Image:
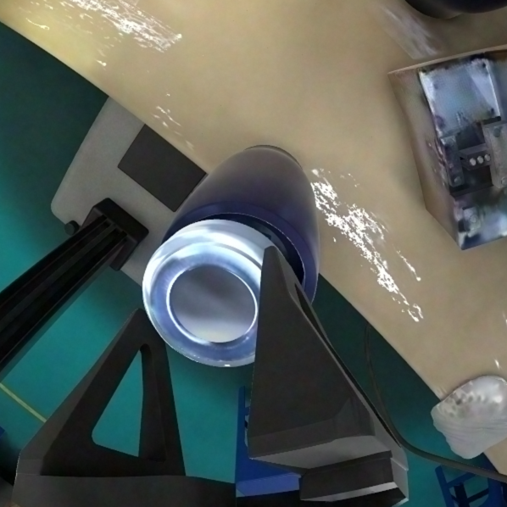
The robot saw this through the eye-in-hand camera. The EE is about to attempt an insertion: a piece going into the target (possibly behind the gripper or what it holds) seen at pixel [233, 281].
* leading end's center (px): (221, 289)
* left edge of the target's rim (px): (167, 257)
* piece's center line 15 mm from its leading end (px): (211, 307)
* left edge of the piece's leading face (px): (156, 263)
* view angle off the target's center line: 32 deg
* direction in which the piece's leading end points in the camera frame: [0.33, -0.41, 0.85]
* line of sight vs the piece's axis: 30 deg
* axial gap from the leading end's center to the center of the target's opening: 9.5 mm
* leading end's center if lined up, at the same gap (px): (229, 292)
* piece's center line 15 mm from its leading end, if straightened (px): (213, 310)
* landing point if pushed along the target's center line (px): (225, 278)
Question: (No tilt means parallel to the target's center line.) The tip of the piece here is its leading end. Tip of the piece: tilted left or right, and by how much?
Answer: Right by 4°
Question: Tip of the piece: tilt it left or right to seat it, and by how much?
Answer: Left by 4°
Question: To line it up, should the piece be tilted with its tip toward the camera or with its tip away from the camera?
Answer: Tilt it 4° with its tip toward the camera.
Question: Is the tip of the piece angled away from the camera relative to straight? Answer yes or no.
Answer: yes
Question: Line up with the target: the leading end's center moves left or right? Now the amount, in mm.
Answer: right, 3.7 mm
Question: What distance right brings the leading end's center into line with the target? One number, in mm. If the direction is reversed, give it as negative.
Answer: 3.7
